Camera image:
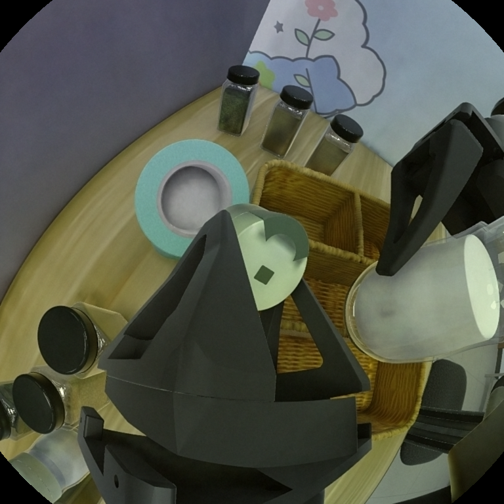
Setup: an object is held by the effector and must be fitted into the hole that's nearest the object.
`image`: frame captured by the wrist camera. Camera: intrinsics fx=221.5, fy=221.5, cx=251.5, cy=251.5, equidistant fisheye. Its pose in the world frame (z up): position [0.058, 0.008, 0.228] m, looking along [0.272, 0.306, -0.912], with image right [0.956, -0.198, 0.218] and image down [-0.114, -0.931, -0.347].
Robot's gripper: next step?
Tilt the object's tail end 3.4° up in the image, pivoting on its leading end. Move the object 15.7 mm up in the image and 19.3 mm toward the camera. Then slide it straight in.
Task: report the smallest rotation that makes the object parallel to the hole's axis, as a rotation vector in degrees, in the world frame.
[-2, 2, 2]
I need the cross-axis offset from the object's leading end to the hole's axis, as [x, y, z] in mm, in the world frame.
[-8.6, 16.9, 16.1]
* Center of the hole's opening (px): x=196, y=199
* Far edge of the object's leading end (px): x=274, y=261
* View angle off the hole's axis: 15.8°
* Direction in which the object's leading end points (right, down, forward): [-0.45, -0.33, 0.83]
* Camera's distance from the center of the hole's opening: 16.6 cm
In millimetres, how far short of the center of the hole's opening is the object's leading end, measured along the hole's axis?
Can't tell exactly from this far: probably 40 to 58 mm. A closer look would help.
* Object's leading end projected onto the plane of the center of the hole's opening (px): x=209, y=228
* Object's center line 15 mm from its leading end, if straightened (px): x=255, y=256
